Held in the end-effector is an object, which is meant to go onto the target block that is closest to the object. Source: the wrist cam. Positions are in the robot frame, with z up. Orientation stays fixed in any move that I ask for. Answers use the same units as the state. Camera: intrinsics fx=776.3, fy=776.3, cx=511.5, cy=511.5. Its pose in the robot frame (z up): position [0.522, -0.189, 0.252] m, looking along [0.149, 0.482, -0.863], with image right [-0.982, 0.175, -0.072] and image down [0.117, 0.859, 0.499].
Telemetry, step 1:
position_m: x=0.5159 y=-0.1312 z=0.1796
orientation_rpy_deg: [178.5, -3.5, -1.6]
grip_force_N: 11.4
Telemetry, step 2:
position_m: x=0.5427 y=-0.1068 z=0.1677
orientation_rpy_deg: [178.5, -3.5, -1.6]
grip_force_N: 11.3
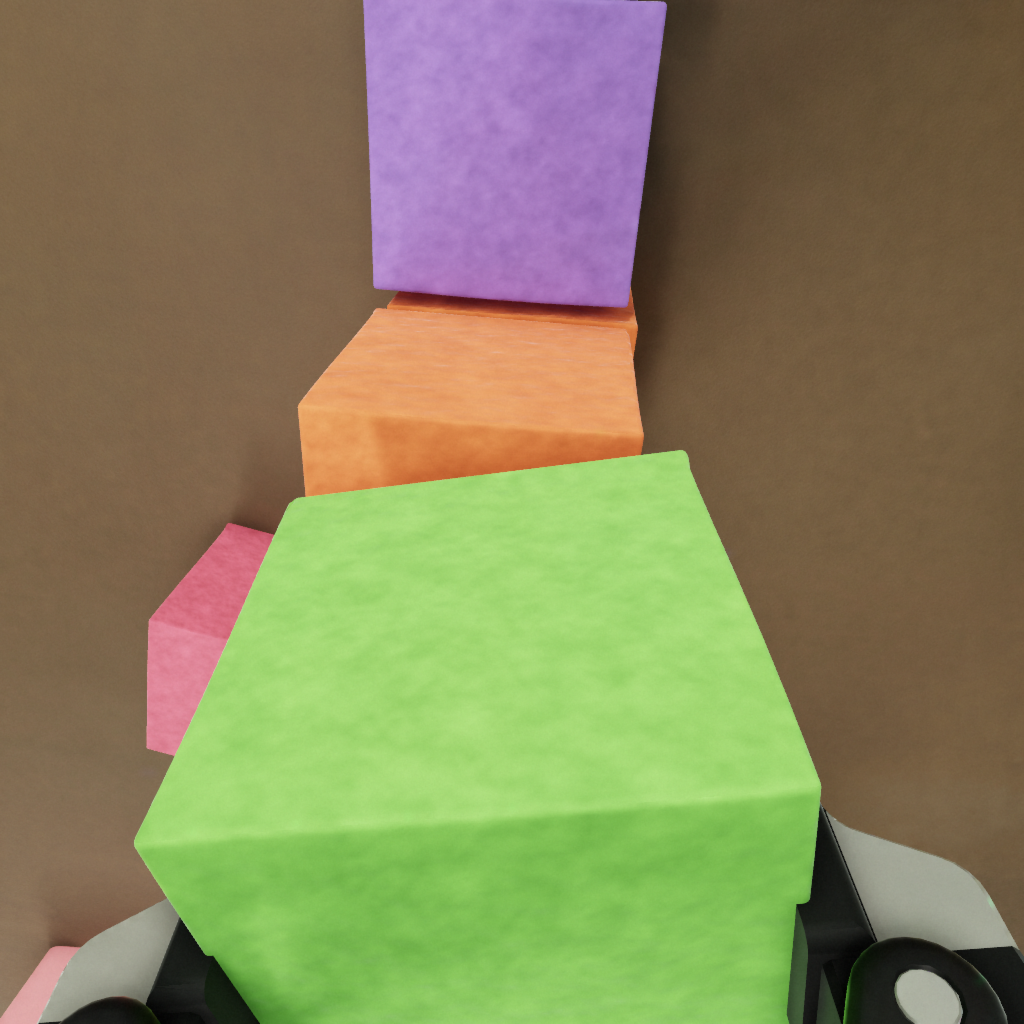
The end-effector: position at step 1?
x=0.5159 y=-0.1312 z=0.1796
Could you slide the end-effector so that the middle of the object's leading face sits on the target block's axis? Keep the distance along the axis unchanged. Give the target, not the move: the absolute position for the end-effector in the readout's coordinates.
x=0.5536 y=-0.1089 z=0.1677
